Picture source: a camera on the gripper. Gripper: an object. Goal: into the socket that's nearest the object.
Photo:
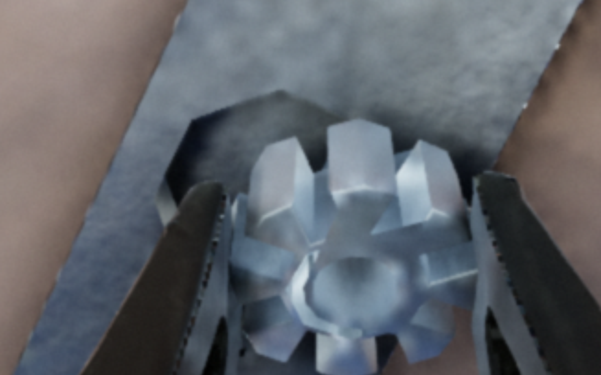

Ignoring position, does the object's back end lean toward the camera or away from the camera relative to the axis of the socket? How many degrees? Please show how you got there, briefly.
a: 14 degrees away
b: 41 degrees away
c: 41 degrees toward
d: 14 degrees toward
If it were straight, the object would be seen about 31° from end-on
It's seen about 45° from end-on
Its back end leans 45 - 31 = 14° away from the camera, so its leading end points toward the camera
Answer: a
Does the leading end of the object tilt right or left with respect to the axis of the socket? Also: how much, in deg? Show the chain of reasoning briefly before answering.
Leading end at (351, 214)
10 mm back along its center line: (354, 276)
If it were straight, that would be at (354, 259)
The difference has a component of 0.6 px right
At about 8.17 px/mm, that's 0.6 / 8.17 = 0.1 mm
Its back end leans asin(0.1 / 10) = 1° that way, so its leading end points left
Answer: Left, 1 degree
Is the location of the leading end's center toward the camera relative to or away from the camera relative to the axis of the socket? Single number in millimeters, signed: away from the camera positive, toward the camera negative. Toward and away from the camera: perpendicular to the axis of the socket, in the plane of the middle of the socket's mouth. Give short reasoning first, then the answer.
Leading end at (351, 214), socket at (275, 204)
Gap along the axis ≈ 5.0 mm
Pushed straight in, it lands at (349, 194)
Its miss has a component of 9.7 px toward the camera
Scale that way ≈ 6.6 px/mm
Offset = 9.7 / 6.6 = 1.5 mm
Answer: -1.5
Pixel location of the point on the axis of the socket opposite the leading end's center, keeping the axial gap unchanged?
(273, 224)
